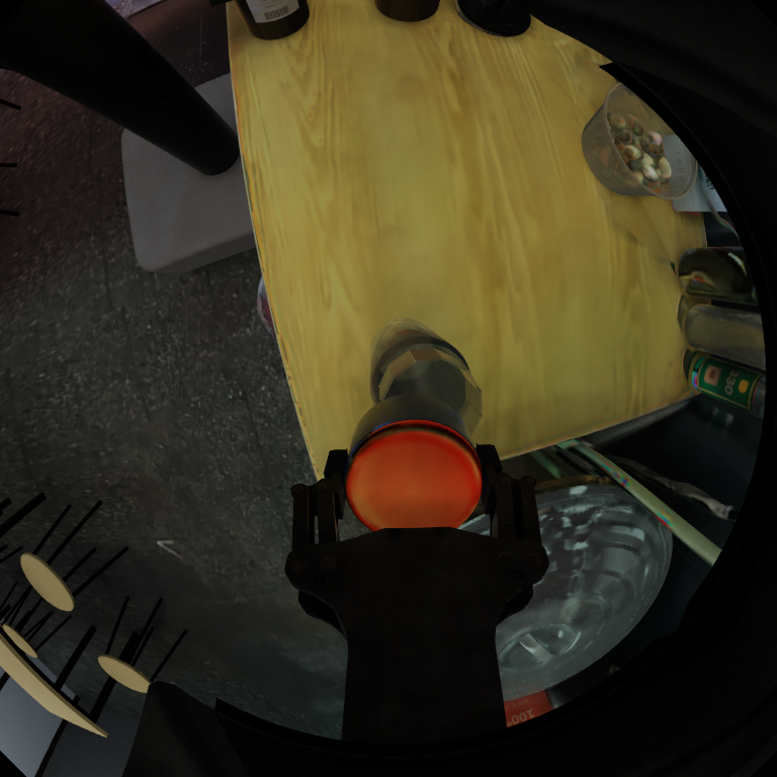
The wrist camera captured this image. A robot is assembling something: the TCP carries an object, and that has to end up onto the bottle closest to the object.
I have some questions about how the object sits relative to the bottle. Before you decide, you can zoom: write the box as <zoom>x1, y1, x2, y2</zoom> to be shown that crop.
<zoom>240, 300, 520, 580</zoom>
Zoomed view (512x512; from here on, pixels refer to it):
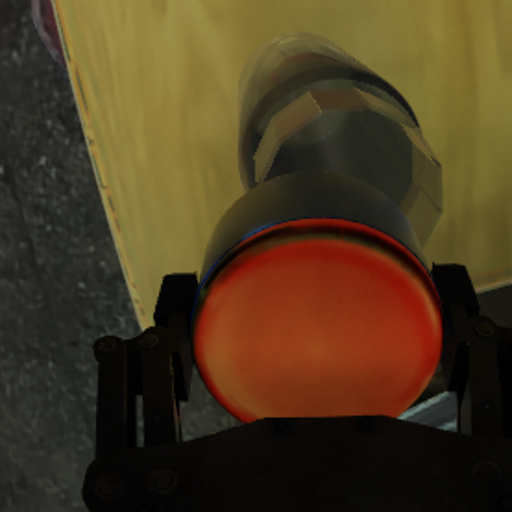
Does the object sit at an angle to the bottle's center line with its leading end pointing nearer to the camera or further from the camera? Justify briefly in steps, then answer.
If it were straight, the object would be seen about 26° from end-on
It's seen about 24° from end-on
Its tail end leans 26 - 24 = 2° nearer to the camera, so its leading end points further from the camera
Answer: further
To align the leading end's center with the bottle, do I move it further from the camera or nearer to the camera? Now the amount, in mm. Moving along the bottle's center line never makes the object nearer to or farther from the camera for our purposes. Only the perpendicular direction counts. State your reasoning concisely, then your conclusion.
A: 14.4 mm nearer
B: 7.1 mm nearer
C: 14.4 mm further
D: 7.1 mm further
Leading end at [313, 275], bottle at [352, 199]
Gap along the axis ≈ 9.1 mm
Pushed straight on, it lands at [309, 262]
Its miss has a component of 44.8 px further from the camera
Scale that way ≈ 3.11 px/mm
Offset = 44.8 / 3.11 = 14.4 mm
Answer: A
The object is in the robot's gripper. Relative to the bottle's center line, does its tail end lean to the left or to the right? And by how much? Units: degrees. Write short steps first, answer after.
Leading end at [313, 275]
30 mm back along its center line: [317, 325]
If it were straight, that would be at [325, 326]
The difference has a component of 7.7 px to the left
At about 4.04 px/mm, that's 7.7 / 4.04 = 1.9 mm
Its tail end leans asin(1.9 / 30) = 4° that way, so its leading end points to the right
Answer: left, 4°
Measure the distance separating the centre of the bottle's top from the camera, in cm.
19.6 cm
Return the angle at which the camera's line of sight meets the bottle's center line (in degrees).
21°
